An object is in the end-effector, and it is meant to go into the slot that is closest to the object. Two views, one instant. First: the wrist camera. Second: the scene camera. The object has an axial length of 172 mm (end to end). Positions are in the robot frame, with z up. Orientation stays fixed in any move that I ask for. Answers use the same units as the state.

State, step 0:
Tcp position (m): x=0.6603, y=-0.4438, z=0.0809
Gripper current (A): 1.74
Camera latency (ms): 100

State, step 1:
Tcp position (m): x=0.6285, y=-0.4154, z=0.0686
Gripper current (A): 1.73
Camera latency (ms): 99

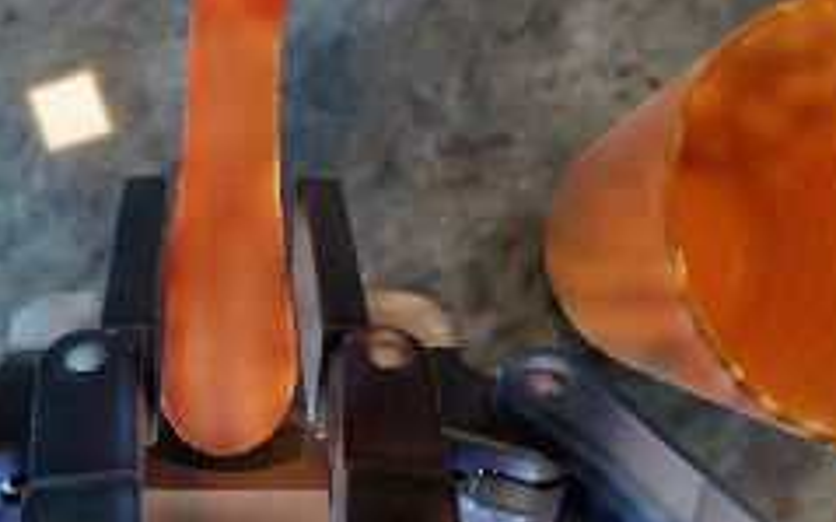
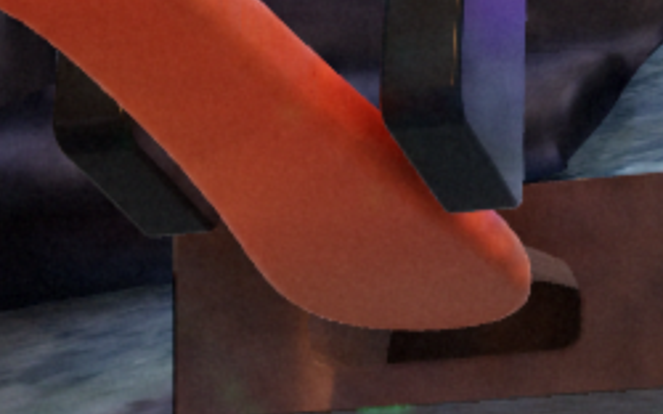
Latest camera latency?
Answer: 99 ms

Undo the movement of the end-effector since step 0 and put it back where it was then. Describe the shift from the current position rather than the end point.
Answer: x=0.0318, y=-0.0284, z=0.0123
